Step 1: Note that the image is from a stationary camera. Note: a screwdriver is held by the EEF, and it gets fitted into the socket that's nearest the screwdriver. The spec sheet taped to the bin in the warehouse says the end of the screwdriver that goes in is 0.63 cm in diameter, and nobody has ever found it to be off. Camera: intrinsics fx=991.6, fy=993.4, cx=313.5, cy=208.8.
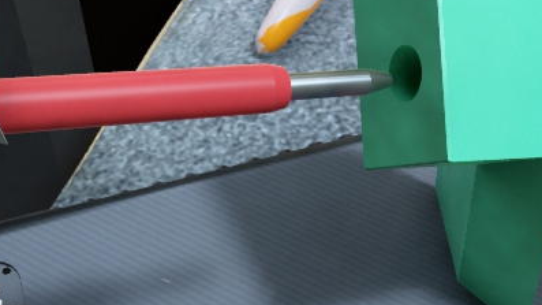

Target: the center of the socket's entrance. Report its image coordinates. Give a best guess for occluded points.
[404, 73]

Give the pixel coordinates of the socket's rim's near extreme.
[421, 73]

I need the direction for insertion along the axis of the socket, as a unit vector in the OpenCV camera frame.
[0.87, -0.07, 0.49]

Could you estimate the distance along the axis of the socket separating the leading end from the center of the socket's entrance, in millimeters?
5

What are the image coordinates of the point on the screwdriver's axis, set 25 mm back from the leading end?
[224, 91]

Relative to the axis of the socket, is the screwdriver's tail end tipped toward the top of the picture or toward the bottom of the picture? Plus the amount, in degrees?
3° down

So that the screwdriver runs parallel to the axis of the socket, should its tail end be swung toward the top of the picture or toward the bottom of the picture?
Up

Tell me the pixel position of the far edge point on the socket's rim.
[388, 73]

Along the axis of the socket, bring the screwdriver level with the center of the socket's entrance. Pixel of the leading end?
[416, 80]

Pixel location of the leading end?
[389, 80]

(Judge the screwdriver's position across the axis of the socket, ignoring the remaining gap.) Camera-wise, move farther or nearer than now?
Farther

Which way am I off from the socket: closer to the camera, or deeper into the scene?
Closer to the camera.

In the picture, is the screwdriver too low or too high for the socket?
It's too low in the picture.

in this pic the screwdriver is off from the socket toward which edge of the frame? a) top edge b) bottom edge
b

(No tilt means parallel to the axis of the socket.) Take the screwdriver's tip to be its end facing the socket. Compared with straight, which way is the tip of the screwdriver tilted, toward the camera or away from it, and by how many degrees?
Toward the camera, 4°

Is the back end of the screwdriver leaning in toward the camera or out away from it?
away
